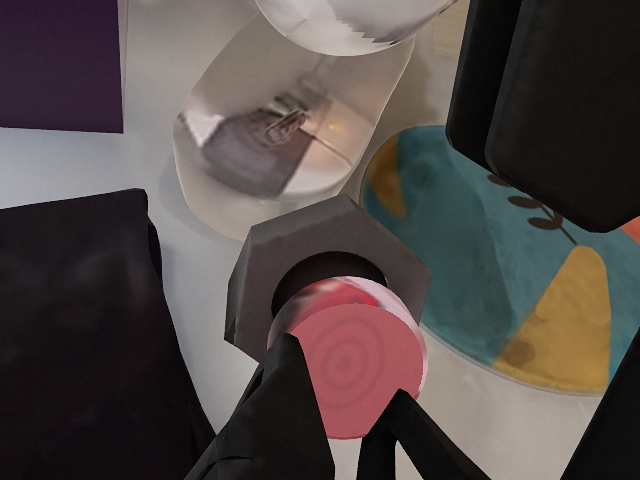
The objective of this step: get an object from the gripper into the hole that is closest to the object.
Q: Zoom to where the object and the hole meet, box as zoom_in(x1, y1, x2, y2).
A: zoom_in(130, 160, 450, 480)
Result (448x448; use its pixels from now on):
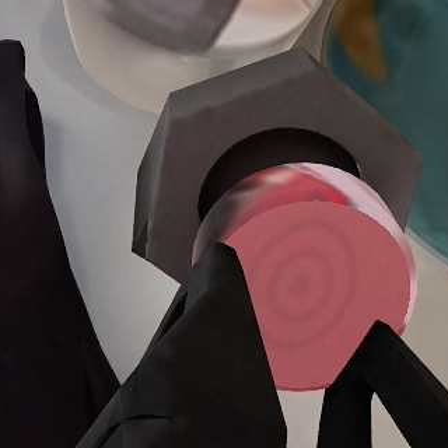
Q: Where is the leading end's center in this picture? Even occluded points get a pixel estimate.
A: [296, 257]
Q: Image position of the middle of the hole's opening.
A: [284, 209]
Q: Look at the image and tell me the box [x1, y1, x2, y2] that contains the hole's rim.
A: [197, 127, 369, 287]
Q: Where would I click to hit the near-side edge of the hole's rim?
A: [260, 131]
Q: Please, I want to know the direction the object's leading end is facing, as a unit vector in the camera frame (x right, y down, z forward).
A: [-0.10, -0.29, 0.95]
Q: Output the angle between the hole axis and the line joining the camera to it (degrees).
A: 25
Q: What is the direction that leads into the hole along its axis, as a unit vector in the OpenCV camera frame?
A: [-0.10, -0.29, 0.95]
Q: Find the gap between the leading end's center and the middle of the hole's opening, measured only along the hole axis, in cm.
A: 4.0
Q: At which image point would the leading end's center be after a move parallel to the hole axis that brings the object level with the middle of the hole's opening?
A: [275, 190]
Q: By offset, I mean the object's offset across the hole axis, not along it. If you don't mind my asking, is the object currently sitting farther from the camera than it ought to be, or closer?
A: closer
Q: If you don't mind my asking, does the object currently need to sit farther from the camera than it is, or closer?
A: farther
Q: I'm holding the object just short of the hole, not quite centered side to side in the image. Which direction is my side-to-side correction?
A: Rightward.
